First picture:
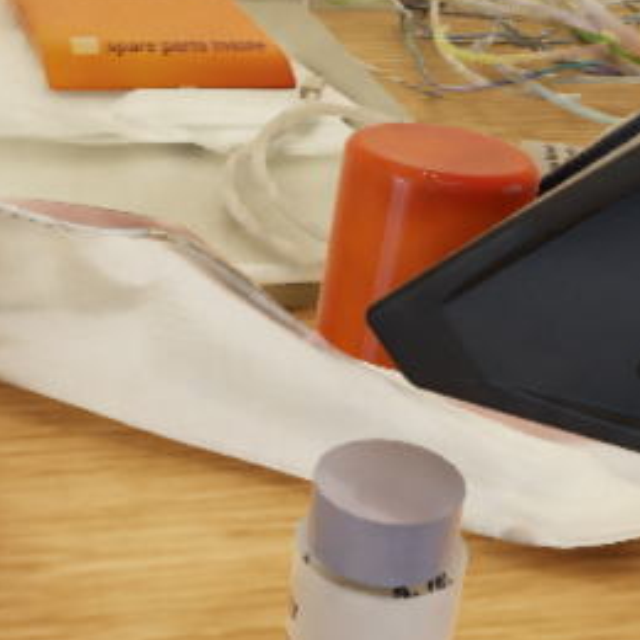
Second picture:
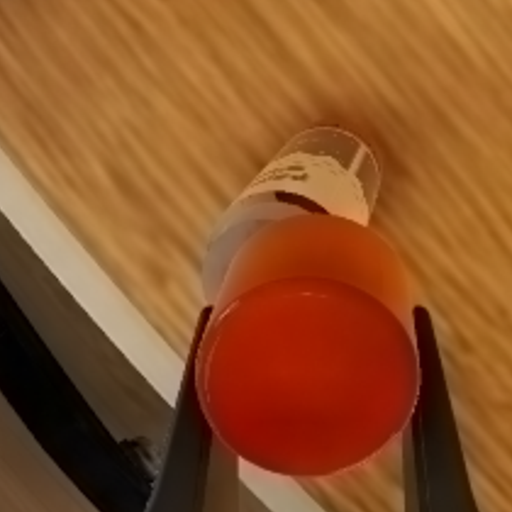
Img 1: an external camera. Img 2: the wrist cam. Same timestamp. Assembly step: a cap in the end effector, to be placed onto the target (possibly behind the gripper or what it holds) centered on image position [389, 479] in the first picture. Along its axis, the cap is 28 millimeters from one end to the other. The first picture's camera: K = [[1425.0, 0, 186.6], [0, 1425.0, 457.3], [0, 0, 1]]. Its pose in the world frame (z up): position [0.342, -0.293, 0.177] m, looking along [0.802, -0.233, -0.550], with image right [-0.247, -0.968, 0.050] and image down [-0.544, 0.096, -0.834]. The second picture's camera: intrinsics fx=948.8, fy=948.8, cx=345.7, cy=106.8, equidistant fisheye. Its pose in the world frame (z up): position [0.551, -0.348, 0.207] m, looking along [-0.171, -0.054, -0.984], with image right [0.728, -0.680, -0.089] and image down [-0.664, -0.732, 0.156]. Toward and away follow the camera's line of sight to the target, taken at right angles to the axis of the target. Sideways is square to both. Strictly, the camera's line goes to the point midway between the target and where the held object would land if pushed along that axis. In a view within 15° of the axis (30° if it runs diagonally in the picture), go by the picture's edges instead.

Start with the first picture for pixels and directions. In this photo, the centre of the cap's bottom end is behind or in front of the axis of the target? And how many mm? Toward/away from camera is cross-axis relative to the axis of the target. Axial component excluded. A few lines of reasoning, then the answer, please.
The first picture: leading end at (408, 335), target at (389, 479)
The second picture: leading end at (316, 302), target at (266, 282)
Let g be the gap along the axis, d the offset away from the first picture's camera, and s the offset to the right in the first picture
s ≈ -0.4 mm
In the first picture it looks 20.7 mm out along the axis: 0.84 g + 0.55 d = 20.7
In the second picture it looks -0.7 mm out along the axis: 0.37 g - 0.64 d + 0.67 s = -0.7
Solving: g = 17.6 mm, d = 10.8 mm
Answer: 10.8 mm behind
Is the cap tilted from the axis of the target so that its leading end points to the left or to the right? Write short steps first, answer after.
Leading end at (408, 335)
20 mm back along its center line: (435, 201)
If it were straight, that would be at (428, 205)
The difference has a component of 5.7 px to the right
At about 7.45 px/mm, that's 5.7 / 7.45 = 0.8 mm
Its tail end leans asin(0.8 / 20) = 2° that way, so its leading end points to the left
Answer: left
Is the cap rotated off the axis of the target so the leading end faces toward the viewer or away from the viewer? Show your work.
If it were straight, the cap would be seen about 62° from end-on
It's seen about 68° from end-on
Its tail end leans 68 - 62 = 6° away from the viewer, so its leading end points toward the viewer
Answer: toward
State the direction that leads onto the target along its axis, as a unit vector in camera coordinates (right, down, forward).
[-0.05, 0.83, 0.55]
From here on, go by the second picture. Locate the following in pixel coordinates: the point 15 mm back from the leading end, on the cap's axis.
(313, 344)
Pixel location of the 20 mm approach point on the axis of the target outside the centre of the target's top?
(243, 328)
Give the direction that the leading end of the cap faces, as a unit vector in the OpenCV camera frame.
[-0.01, -0.17, 0.99]
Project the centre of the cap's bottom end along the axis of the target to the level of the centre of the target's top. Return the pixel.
(329, 263)
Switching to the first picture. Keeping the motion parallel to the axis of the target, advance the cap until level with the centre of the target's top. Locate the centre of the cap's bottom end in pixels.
(392, 439)
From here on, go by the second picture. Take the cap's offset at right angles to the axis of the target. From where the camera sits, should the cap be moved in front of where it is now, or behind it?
behind
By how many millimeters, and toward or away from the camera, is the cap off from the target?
7.3 mm toward the camera.
